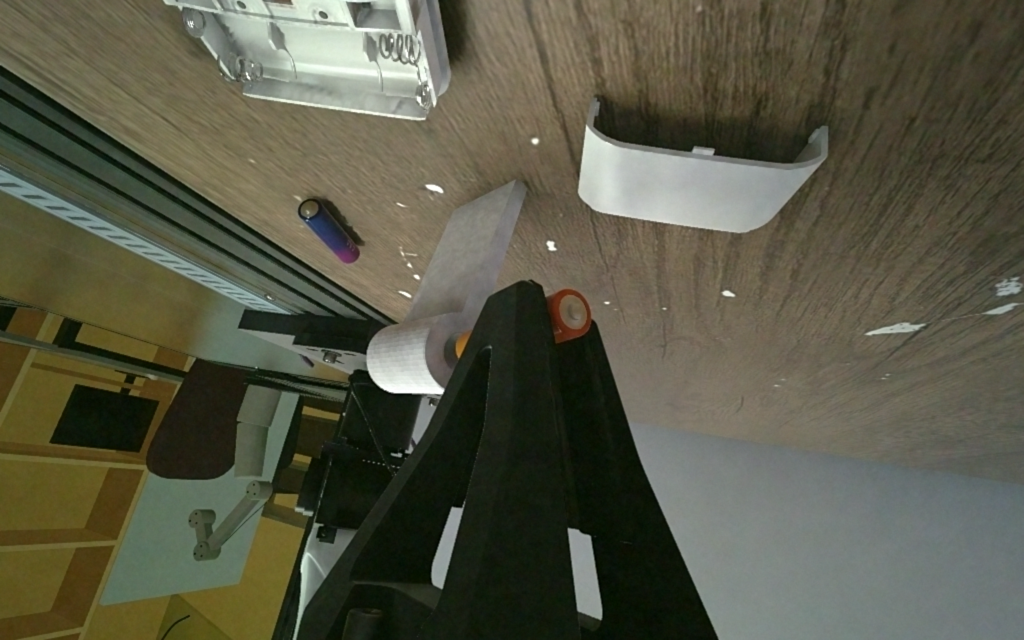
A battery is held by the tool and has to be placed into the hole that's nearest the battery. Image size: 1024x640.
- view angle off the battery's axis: 30 degrees

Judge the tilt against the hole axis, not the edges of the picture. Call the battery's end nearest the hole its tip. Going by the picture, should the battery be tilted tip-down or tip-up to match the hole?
tip-up

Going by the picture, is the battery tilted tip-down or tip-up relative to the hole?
tip-down
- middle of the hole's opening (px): [460, 352]
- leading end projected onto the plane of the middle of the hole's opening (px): [461, 350]

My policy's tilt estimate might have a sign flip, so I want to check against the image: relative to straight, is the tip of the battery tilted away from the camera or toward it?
The tip is tilted away from the camera.
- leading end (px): [471, 349]
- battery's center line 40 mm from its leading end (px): [562, 315]
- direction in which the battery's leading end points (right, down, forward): [-0.54, 0.22, 0.81]
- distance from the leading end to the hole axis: 0.6 mm
